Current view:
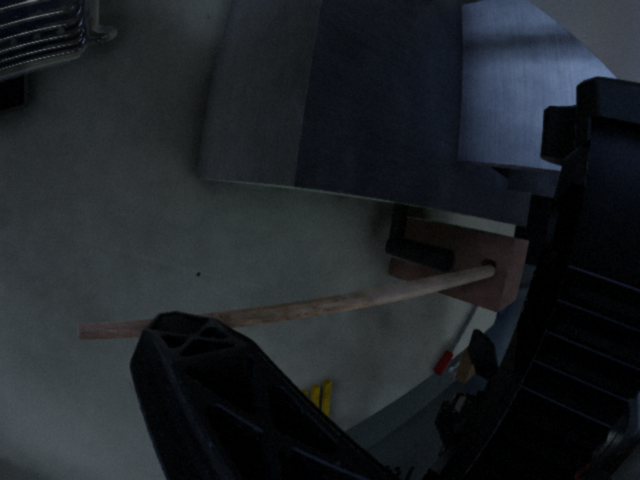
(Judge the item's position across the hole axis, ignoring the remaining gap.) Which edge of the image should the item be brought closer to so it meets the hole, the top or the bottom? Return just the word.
top
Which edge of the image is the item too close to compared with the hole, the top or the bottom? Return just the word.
bottom
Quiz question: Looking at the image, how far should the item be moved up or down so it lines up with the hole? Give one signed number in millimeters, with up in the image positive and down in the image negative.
+2.9 mm
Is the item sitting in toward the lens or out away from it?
in
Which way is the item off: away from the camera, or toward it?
toward
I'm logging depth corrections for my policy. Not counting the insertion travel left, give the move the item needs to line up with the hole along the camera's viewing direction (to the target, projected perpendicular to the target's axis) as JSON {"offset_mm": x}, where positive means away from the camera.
{"offset_mm": 3.0}
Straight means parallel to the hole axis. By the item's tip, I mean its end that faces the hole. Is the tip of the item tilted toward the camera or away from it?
toward
